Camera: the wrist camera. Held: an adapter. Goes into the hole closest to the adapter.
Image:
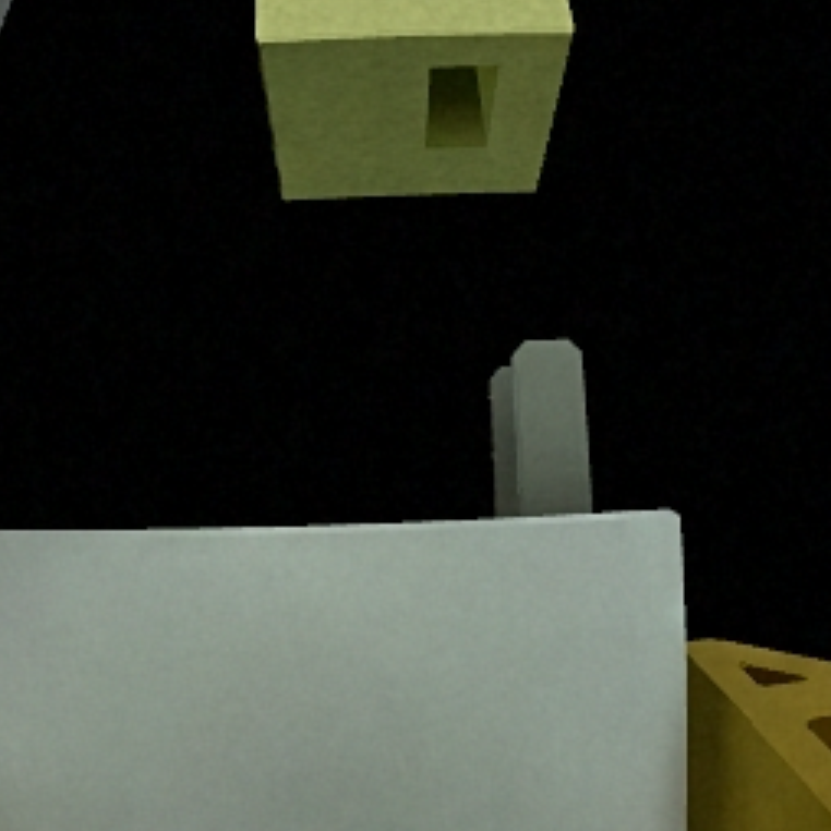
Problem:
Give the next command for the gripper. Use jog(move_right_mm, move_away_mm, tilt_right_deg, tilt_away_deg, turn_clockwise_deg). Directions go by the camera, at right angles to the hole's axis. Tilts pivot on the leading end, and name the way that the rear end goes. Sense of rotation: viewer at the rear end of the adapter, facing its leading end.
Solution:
jog(-4.4, 0.4, 2, -12, -3)
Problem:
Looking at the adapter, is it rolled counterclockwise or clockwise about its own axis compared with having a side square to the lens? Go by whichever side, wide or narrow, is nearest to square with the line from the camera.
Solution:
clockwise
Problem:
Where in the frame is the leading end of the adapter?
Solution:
(531, 355)
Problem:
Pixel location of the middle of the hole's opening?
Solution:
(460, 109)
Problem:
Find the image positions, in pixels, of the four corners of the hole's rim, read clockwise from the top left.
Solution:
(430, 67), (498, 65), (486, 147), (425, 148)
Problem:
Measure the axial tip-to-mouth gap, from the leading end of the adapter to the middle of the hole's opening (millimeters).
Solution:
30.4
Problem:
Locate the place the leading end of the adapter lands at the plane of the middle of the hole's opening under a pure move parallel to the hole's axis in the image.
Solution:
(499, 102)
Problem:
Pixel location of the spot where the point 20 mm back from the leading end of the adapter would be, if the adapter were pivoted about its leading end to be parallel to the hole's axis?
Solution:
(550, 558)
